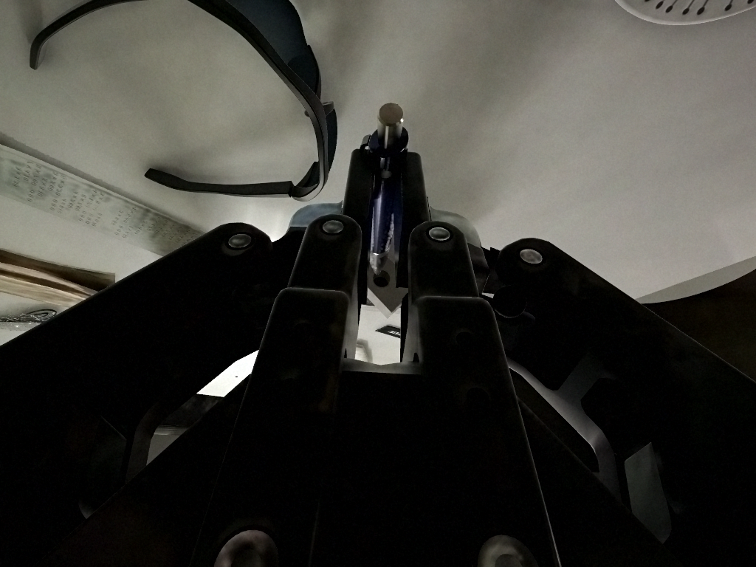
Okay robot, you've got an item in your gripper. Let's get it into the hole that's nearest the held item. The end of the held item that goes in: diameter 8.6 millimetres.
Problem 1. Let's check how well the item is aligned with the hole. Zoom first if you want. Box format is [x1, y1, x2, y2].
[340, 230, 440, 330]
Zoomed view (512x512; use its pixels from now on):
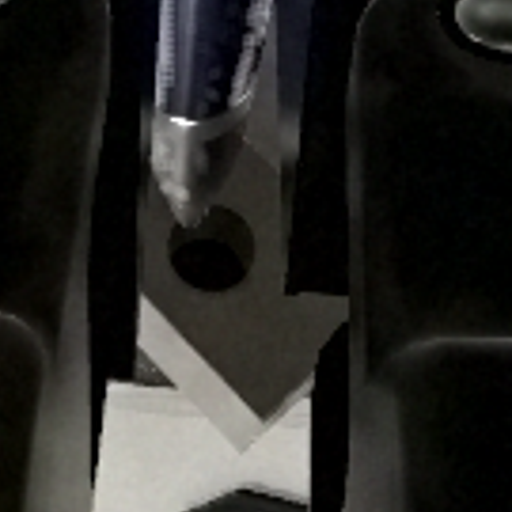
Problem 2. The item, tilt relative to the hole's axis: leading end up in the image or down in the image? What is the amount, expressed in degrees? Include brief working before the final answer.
Leading end at (187,219)
50 mm back along its center line: (198,80)
If it were straight, that would be at (204,110)
The difference has a component of 30.6 px up in the image
At about 10.13 px/mm, that's 30.6 / 10.13 = 3.0 mm
Its tail end leans asin(3.0 / 50) = 3° that way, so its leading end points down in the image
Final answer: Down, 3°
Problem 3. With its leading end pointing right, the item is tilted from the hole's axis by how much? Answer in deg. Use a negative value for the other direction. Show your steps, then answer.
Leading end at (187,219)
50 mm back along its center line: (198,80)
If it were straight, that would be at (204,110)
The difference has a component of 5.4 px left
At about 10.47 px/mm, that's 5.4 / 10.47 = 0.5 mm
Its tail end leans asin(0.5 / 50) = 1° that way, so its leading end points right
Final answer: 1
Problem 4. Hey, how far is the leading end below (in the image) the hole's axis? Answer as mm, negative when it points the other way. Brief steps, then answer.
Leading end at (187,219), hole at (212,247)
Gap along the axis ≈ 15.7 mm
Pushed straight in, it lands at (183,245)
Its miss has a component of 2.5 px up in the image
Scale that way ≈ 7.62 px/mm
Offset = 2.5 / 7.62 = 0.3 mm
Final answer: -0.3
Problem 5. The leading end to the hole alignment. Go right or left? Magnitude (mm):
Right, 3.7 mm
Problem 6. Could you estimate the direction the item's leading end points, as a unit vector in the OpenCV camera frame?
[-0.03, 0.24, 0.97]
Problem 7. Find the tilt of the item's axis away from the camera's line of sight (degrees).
16°
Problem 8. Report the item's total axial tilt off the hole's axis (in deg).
4°
